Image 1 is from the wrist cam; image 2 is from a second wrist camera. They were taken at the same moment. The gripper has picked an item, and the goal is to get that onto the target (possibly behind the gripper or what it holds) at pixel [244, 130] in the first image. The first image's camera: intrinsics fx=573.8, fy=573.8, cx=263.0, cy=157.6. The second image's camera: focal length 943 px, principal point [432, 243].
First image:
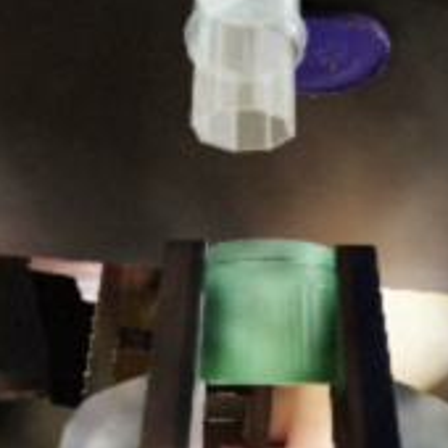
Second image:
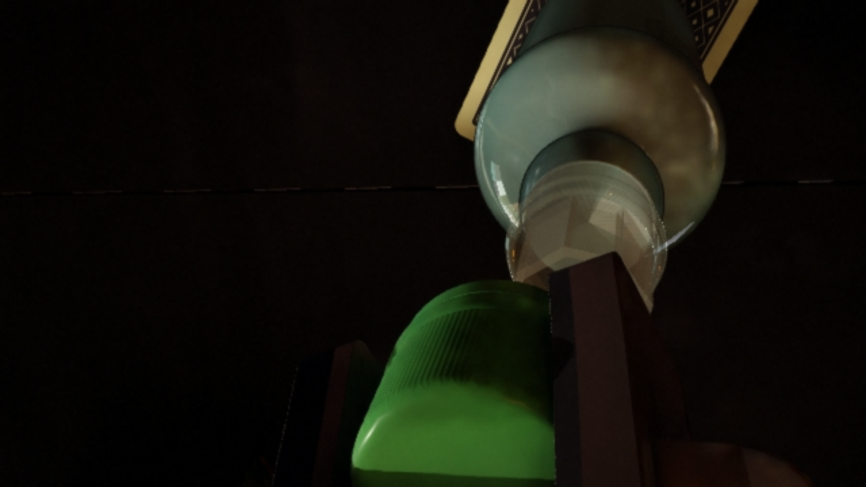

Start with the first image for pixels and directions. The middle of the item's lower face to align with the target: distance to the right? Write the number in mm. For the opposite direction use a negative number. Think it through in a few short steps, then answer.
Leading end at [269, 255], target at [244, 130]
Gap along the axis ≈ 22.9 mm
Pushed straight on, it lands at [269, 144]
Its miss has a component of 24.9 px to the right
Scale that way ≈ 5.01 px/mm
Offset = 24.9 / 5.01 = 5.0 mm
Final answer: -5.0
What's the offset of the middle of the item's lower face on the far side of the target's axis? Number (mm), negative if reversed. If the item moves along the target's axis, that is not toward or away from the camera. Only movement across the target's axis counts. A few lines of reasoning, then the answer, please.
The first image: leading end at [269, 255], target at [244, 130]
The second image: leading end at [503, 374], target at [577, 313]
Let g be the gap along the axis, d the offset away from the first image's camera, and s the offset to the right in the first image
s ≈ 5.0 mm
In the first image it looks 23.4 mm out along the axis: 0.9 g + 0.44 d - 0.01 s = 23.4
In the second image it looks 8.1 mm out along the axis: 0.48 g - 0.76 d + 0.44 s = 8.1
Solving: g = 22.8 mm, d = 6.6 mm
Final answer: 6.6
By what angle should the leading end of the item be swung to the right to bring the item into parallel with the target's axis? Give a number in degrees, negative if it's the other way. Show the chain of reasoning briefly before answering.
Leading end at [269, 255]
20 mm back along its center line: [268, 367]
If it were straight, that would be at [269, 367]
The difference has a component of 0.9 px to the left
At about 5.7 px/mm, that's 0.9 / 5.7 = 0.2 mm
Its back end leans asin(0.2 / 20) = 1° that way, so its leading end points to the right
Final answer: -1
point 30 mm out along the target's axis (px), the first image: [241, 285]
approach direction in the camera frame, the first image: [0.00, -0.92, 0.40]
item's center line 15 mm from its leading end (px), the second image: [484, 450]
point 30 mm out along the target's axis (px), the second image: [561, 443]
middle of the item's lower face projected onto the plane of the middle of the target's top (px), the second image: [524, 286]
